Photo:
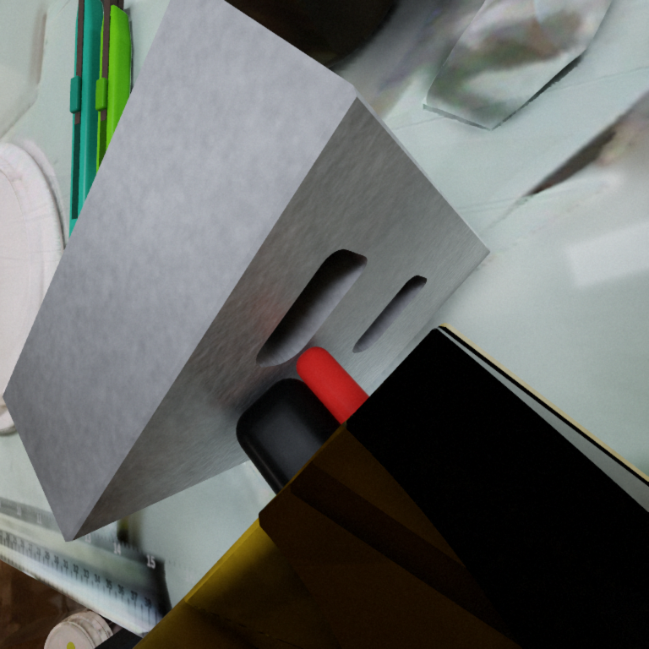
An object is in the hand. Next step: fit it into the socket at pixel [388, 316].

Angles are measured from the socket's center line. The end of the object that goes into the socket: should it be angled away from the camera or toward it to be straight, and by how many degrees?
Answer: Away from the camera, 2°

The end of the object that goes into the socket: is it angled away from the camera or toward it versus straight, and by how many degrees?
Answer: Toward the camera, 2°

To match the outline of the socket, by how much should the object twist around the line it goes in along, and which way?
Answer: Anticlockwise, 24°.

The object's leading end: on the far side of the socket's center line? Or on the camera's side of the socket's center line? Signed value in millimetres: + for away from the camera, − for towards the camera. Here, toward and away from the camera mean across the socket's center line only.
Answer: -17

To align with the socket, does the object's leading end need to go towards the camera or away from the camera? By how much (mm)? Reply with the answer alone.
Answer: 17 mm away

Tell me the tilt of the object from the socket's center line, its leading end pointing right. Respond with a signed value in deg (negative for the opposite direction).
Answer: 0

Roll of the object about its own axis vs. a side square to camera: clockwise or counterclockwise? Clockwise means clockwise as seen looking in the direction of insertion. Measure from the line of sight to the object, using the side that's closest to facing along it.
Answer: counterclockwise

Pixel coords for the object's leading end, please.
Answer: (278, 384)

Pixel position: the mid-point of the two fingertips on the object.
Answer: (349, 494)

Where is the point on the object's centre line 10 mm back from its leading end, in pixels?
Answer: (317, 431)

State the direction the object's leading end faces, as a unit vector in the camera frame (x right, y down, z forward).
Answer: [-0.65, -0.68, 0.35]

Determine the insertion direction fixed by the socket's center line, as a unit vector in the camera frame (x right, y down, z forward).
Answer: [-0.64, -0.67, 0.37]

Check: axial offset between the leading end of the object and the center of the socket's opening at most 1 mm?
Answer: yes

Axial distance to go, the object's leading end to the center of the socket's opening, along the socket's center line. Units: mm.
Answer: 1 mm

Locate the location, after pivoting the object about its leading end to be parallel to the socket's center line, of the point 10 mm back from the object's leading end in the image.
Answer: (316, 431)

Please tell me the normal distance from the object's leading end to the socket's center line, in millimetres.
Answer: 29
